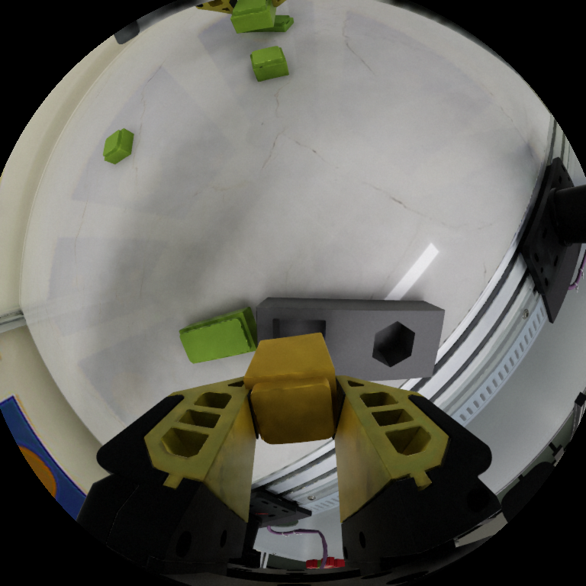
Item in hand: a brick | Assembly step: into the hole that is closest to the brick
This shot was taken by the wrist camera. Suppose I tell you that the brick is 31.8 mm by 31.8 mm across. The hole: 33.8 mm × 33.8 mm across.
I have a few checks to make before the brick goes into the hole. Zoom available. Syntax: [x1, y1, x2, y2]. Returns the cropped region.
[160, 270, 350, 460]
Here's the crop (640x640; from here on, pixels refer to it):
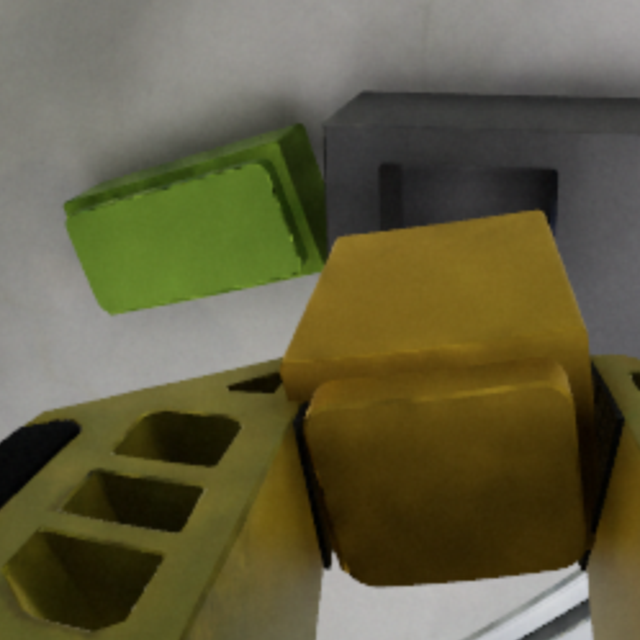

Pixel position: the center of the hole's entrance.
(466, 250)

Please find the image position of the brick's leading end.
(454, 317)

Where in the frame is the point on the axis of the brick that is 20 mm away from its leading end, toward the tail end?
(453, 384)

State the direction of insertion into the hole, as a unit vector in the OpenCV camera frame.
[0.11, -0.15, 0.98]

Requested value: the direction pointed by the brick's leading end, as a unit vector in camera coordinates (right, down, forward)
[0.01, -0.13, 0.99]

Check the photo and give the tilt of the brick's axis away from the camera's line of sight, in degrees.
27

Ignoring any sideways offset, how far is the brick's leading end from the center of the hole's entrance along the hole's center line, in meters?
0.0292 m

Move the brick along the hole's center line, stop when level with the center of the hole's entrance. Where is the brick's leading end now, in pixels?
(469, 247)

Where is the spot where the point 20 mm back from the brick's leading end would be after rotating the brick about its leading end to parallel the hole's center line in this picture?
(438, 387)

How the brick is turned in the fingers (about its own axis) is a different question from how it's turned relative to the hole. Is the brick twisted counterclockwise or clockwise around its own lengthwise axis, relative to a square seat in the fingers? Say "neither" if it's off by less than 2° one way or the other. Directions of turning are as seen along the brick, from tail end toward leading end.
counterclockwise

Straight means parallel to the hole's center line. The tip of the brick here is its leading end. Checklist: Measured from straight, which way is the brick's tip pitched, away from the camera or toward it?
The tip is pitched 2° away from the camera.

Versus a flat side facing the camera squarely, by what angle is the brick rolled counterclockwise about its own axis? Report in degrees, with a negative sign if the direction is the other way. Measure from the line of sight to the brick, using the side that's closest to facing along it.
9

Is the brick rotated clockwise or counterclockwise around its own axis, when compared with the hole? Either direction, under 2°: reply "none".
counterclockwise

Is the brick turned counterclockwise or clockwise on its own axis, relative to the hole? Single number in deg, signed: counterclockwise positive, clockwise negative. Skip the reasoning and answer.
9

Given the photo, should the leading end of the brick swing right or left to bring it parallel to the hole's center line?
right

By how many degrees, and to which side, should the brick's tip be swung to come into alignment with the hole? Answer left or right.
5 degrees, right
